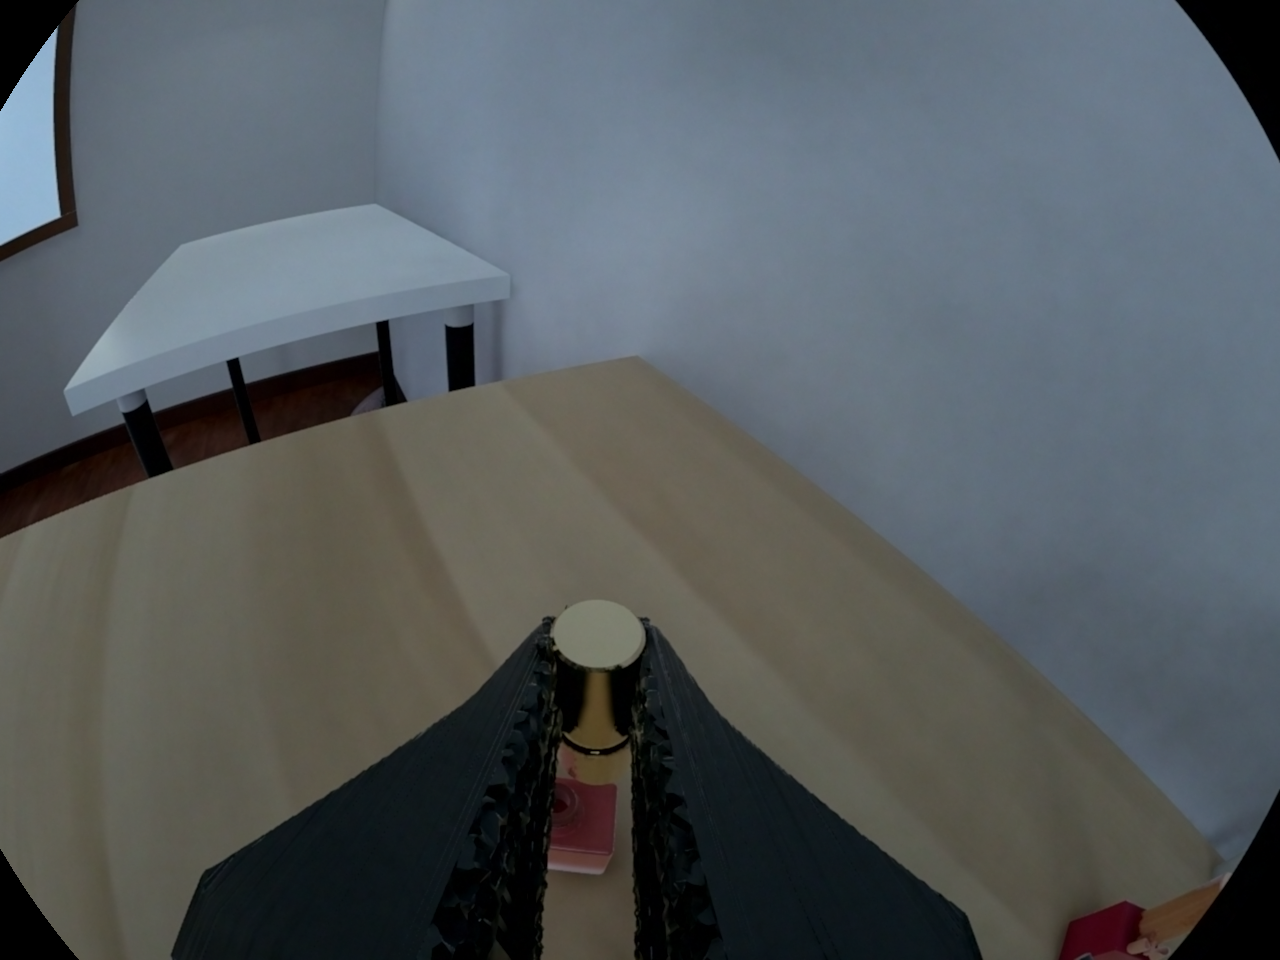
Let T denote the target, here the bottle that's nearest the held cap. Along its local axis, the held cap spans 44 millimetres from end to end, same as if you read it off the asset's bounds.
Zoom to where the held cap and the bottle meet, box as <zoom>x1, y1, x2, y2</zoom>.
<zoom>500, 640, 700, 840</zoom>
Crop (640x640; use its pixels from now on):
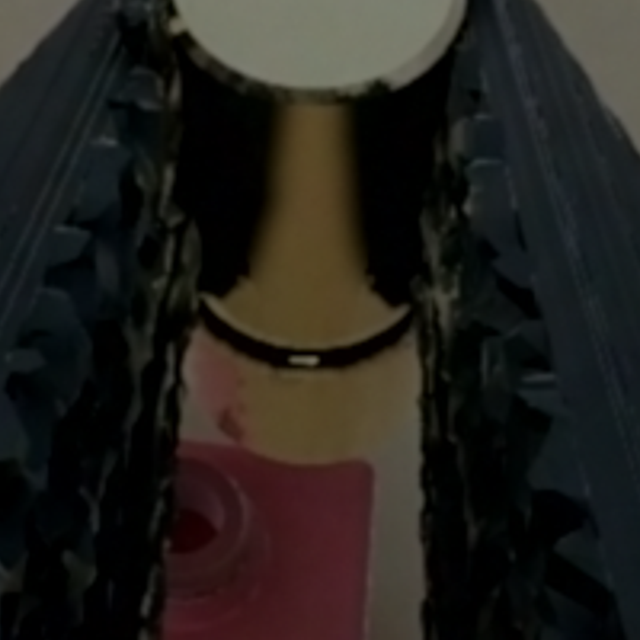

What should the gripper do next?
Swing the held cap's back end 4 deg to the right and 3 deg toward the viewer, pivoting on its bottom. Move the held cap 0.009 m to the left and 0.008 m toward the viewer. Then push it straight on.

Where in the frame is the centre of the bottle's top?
x=178, y=514

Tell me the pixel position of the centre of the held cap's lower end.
x=309, y=354

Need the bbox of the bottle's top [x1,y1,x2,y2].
[111, 454, 245, 575]

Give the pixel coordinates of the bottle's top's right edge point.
x=246, y=520

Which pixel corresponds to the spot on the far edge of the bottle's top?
x=184, y=454

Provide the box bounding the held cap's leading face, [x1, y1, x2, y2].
[186, 252, 433, 464]

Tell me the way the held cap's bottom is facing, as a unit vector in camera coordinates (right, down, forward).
[-0.07, 0.83, 0.55]

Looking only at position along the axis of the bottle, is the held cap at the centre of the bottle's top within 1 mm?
no

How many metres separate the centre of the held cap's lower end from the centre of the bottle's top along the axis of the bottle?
0.018 m

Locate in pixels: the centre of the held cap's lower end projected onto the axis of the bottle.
x=176, y=443

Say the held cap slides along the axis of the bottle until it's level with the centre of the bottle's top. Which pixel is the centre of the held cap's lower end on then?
x=295, y=434
